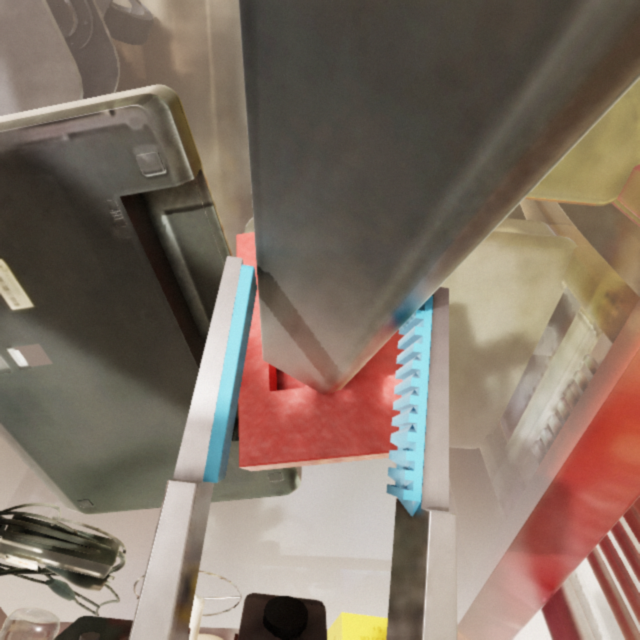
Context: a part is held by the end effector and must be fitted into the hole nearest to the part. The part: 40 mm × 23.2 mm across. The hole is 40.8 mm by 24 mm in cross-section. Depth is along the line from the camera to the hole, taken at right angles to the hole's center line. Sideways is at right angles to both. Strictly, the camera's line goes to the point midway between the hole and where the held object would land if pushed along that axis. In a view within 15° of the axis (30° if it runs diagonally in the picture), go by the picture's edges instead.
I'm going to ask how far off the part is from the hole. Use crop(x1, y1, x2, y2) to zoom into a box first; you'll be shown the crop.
crop(130, 170, 480, 520)
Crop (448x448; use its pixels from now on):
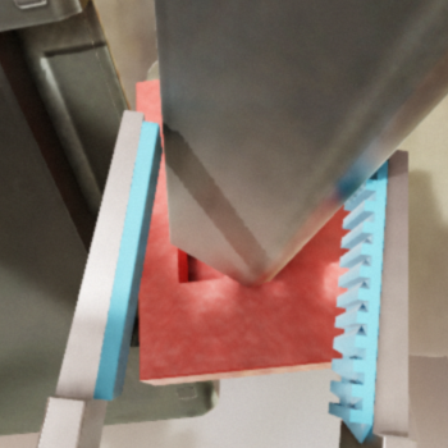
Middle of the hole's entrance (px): [228, 247]
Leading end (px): [231, 243]
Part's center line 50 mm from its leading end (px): [244, 209]
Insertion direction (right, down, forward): [0.14, 0.37, 0.92]
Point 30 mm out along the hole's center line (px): [214, 222]
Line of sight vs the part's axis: 13 degrees
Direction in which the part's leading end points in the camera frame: [-0.10, 0.29, 0.95]
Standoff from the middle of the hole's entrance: 9.2 mm
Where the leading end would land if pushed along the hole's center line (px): [234, 250]
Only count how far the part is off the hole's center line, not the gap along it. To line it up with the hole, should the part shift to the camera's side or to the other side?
the other side
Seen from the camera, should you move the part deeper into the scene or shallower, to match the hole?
Deeper
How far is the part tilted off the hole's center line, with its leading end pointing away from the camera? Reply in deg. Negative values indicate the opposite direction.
11
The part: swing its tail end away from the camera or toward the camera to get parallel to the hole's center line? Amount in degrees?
Away, 11 degrees
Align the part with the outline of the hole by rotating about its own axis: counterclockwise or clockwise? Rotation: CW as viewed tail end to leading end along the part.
Counterclockwise
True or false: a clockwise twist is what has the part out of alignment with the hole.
True
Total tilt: 15 degrees
